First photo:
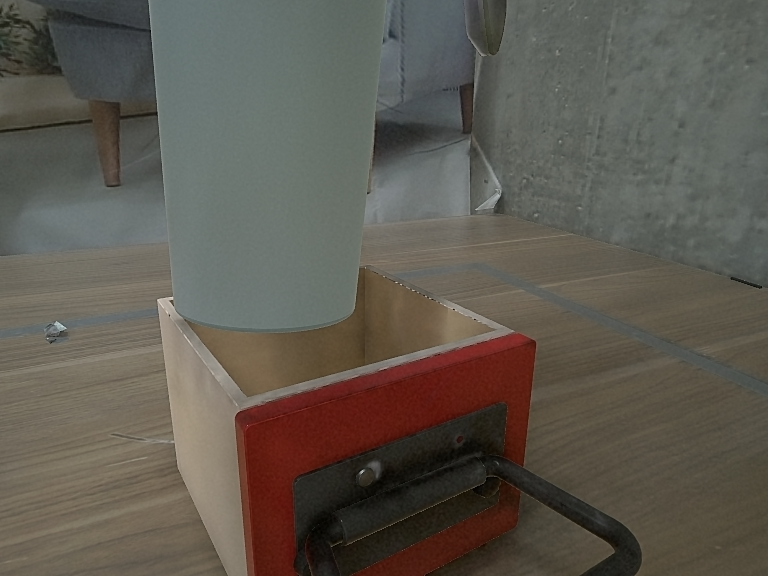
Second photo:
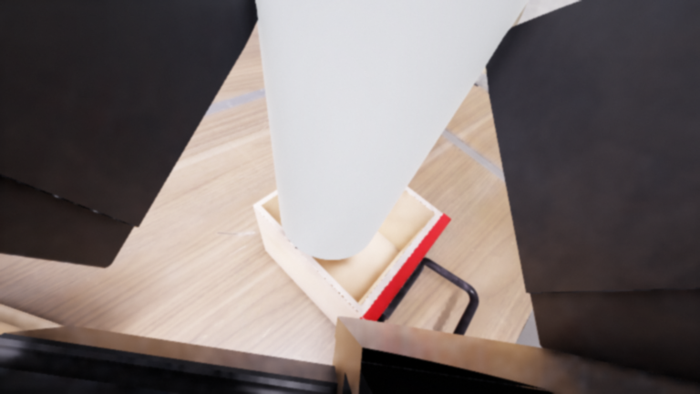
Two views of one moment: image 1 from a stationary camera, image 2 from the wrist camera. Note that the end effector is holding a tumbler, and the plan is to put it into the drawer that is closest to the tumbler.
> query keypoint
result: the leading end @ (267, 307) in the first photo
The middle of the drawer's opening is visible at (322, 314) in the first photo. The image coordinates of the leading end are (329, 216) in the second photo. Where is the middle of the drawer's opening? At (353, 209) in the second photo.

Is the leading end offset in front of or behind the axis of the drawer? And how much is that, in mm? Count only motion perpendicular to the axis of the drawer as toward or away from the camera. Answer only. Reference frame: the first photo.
in front, 2.2 mm
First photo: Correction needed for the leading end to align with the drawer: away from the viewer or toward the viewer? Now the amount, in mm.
away, 2.2 mm
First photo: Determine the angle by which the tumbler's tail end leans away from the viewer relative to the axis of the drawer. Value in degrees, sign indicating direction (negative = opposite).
5
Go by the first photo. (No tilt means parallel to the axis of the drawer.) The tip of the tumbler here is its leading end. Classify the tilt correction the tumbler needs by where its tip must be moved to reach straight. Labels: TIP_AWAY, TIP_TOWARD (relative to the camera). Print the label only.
TIP_AWAY
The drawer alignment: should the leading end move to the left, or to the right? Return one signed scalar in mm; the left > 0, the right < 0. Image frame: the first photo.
-22.9
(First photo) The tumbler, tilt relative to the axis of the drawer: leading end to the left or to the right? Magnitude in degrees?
left, 3°
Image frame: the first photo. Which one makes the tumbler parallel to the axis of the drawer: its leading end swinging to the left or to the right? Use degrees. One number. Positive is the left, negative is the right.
-3
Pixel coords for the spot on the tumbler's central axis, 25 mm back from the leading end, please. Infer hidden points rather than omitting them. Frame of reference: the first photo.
(268, 247)
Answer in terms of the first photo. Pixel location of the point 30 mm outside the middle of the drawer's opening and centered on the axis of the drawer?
(321, 246)
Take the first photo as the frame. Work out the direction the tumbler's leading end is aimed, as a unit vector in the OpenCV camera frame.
[-0.06, 0.97, 0.23]
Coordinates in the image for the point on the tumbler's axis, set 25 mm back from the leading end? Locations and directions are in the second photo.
(334, 195)
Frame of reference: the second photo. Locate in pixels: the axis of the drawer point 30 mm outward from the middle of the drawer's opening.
(361, 188)
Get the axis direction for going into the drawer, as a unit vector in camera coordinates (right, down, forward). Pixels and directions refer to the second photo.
[-0.18, 0.56, 0.81]
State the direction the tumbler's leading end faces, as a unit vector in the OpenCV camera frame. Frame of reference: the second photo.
[-0.20, 0.63, 0.75]
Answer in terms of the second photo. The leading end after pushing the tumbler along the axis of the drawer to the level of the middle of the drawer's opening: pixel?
(329, 220)
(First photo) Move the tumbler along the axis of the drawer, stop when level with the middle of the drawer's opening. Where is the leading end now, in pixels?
(267, 319)
